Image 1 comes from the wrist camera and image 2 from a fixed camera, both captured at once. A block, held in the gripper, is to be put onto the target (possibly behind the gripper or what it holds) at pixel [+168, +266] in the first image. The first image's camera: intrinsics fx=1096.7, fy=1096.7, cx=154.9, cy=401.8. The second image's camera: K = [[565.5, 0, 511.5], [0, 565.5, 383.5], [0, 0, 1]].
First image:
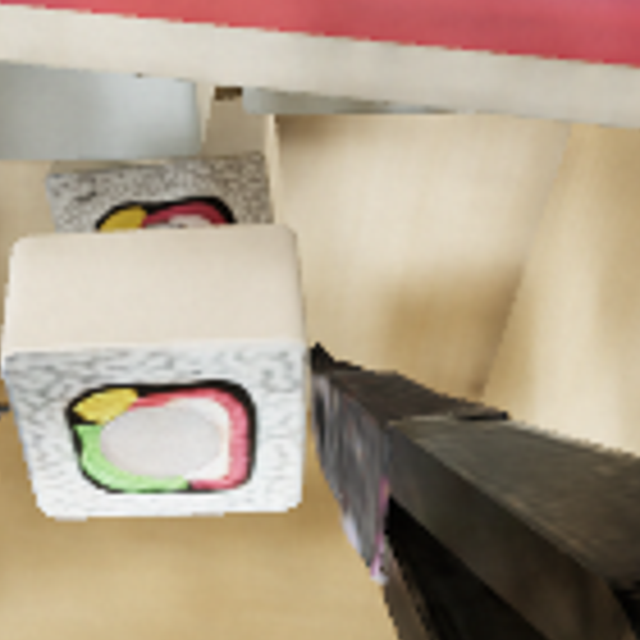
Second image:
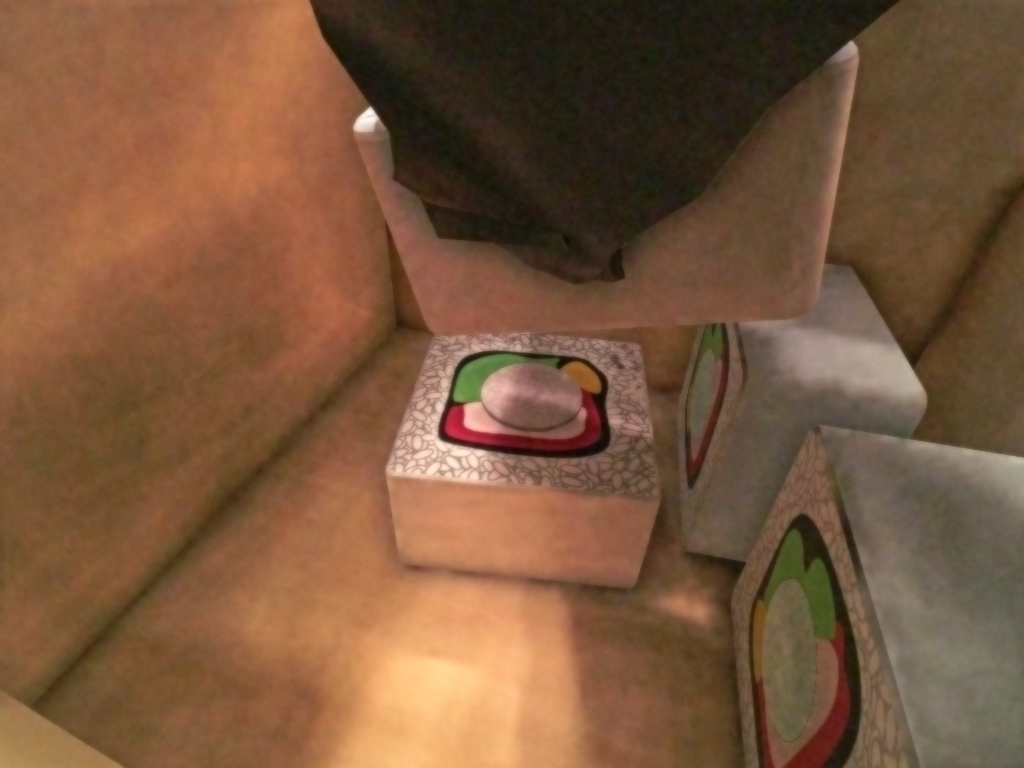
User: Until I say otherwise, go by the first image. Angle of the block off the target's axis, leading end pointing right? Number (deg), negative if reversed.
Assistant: -9
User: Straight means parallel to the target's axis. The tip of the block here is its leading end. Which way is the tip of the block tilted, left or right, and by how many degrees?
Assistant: Left, 9 degrees
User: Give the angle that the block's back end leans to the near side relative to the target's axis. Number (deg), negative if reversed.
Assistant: -12
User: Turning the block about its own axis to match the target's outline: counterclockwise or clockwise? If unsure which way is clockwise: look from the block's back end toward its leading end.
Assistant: Counterclockwise
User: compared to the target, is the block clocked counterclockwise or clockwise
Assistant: clockwise
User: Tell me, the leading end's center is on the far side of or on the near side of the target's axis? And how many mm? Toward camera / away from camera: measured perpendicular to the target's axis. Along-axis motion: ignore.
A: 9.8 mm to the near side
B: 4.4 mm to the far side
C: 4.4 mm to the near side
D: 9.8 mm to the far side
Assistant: A
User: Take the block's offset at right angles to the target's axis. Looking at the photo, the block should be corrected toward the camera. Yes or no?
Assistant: No
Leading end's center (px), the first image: (161, 316)
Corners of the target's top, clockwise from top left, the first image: (35, 181), (263, 155), (290, 344), (87, 360)
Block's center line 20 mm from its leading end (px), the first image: (162, 432)
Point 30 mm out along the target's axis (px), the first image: (145, 379)
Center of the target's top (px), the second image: (530, 392)
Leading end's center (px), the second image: (616, 240)
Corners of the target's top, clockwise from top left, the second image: (436, 320), (639, 335), (664, 494), (382, 469)
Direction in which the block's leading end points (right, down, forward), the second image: [0.22, 0.73, 0.65]
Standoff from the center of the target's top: 27.3 mm
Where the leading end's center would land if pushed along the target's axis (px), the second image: (589, 413)
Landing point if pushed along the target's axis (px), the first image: (181, 217)
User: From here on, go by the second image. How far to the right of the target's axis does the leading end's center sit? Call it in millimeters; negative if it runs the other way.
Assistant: 9.2
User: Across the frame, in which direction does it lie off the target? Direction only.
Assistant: right
